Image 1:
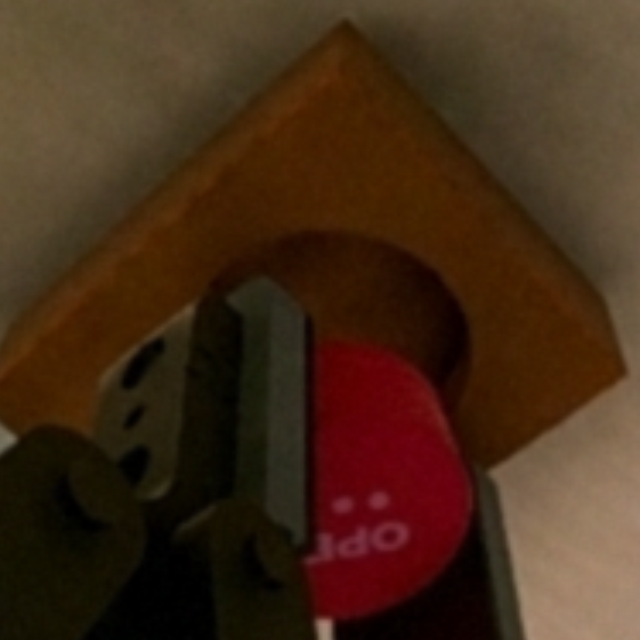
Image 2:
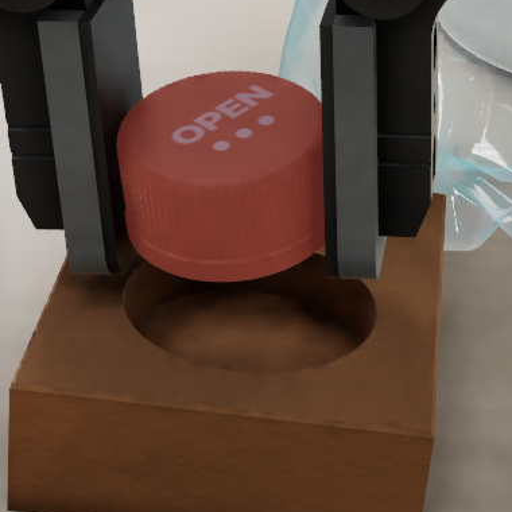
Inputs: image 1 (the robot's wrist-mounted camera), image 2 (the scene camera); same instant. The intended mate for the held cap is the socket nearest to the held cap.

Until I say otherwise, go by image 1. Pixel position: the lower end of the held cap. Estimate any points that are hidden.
(323, 448)

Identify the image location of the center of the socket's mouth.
(329, 358)

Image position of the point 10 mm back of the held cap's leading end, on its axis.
(339, 501)

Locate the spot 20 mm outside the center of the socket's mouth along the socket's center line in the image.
(321, 457)

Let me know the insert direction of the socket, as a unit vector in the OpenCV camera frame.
[0.04, -0.52, 0.85]

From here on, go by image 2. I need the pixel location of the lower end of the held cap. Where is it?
(234, 214)

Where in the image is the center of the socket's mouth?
(251, 301)

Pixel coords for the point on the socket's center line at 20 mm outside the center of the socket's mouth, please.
(263, 174)

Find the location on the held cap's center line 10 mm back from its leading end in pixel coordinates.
(227, 155)

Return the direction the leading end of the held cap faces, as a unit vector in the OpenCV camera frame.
[-0.01, 0.78, 0.62]

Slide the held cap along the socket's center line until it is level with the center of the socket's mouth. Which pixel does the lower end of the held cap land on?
(228, 284)

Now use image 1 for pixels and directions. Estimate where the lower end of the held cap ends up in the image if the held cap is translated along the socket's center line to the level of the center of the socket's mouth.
(327, 394)

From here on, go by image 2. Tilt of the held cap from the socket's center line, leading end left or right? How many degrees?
9 deg right

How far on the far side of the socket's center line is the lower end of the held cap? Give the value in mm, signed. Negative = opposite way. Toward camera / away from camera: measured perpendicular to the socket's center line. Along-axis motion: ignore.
4.0

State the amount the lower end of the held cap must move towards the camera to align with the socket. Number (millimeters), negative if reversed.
4.0

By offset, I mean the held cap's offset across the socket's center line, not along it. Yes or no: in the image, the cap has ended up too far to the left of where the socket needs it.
Yes

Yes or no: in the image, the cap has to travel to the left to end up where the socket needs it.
No

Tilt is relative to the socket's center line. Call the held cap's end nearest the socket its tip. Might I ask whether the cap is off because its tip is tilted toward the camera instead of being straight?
No

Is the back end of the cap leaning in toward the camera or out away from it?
toward

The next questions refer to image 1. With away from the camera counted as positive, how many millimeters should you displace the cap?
-5.2 mm

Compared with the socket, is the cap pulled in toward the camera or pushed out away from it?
Pushed out
